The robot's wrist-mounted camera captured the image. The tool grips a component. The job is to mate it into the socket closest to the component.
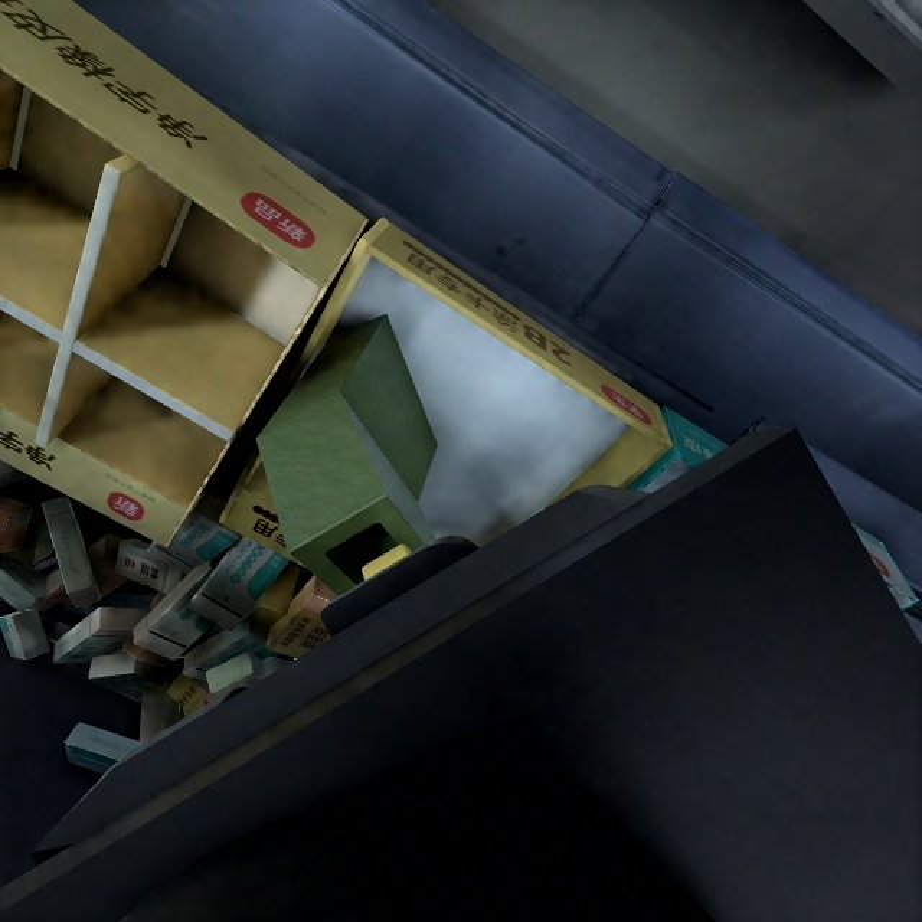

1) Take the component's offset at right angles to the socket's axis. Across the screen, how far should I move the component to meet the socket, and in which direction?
5.4 mm to the left
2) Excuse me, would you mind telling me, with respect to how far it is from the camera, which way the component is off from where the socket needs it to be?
Too far from the camera
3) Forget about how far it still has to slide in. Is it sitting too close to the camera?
No
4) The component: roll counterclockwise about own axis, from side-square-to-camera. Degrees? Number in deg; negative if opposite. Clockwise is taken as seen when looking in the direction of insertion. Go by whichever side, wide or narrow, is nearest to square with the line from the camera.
11
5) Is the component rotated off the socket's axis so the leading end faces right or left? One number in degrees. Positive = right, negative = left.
0
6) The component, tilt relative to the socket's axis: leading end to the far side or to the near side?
far side
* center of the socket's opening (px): (374, 562)
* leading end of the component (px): (401, 577)
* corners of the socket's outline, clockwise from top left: (323, 553), (378, 521), (419, 570), (370, 598)
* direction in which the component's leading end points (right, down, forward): [-0.37, -0.58, 0.73]
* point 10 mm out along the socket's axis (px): (385, 589)
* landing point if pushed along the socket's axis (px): (396, 566)
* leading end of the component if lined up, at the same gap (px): (378, 574)
